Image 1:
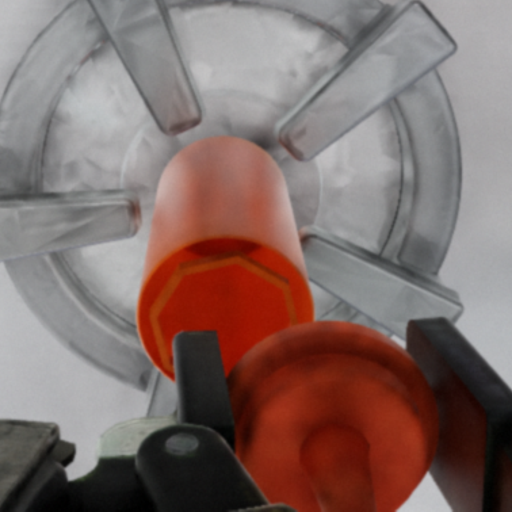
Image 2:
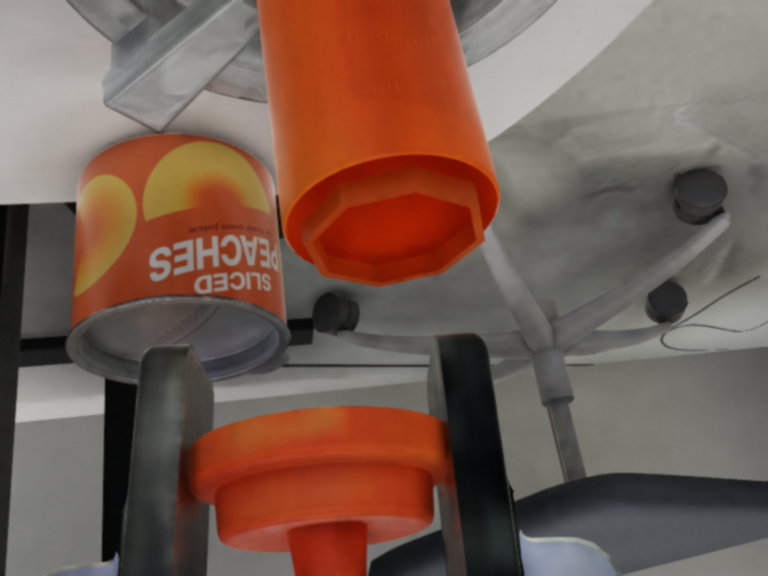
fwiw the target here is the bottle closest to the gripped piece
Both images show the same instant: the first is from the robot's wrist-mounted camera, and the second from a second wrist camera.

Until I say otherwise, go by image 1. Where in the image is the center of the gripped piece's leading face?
(322, 419)
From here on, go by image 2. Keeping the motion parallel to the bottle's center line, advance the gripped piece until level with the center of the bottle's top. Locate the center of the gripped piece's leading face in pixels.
(301, 244)
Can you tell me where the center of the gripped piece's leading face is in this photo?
(322, 443)
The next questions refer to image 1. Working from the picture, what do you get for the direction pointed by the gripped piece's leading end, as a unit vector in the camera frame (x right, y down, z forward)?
[0.00, -0.28, 0.96]
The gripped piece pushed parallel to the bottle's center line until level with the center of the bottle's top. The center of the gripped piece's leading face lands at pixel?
(302, 337)
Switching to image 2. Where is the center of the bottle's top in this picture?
(396, 241)
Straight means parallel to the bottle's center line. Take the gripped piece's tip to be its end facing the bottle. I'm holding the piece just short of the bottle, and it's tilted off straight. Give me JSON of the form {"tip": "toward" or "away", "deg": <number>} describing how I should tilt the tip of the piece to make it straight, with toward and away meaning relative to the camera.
{"tip": "away", "deg": 3}
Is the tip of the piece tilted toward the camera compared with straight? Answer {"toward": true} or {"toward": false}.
{"toward": true}
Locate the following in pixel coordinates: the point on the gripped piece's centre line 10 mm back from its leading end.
(325, 518)
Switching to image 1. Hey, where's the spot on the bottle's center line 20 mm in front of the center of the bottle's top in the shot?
(228, 375)
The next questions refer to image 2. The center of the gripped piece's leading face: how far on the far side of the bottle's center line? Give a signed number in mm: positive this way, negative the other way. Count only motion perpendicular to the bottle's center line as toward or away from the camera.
-3.1
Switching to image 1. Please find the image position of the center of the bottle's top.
(225, 327)
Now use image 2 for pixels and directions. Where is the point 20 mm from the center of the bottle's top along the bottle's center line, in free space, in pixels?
(415, 357)
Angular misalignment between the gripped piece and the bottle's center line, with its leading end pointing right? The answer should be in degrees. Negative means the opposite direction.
3
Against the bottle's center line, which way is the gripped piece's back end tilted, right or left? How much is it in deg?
3° left
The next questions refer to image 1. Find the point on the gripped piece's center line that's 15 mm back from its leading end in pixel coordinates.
(340, 466)
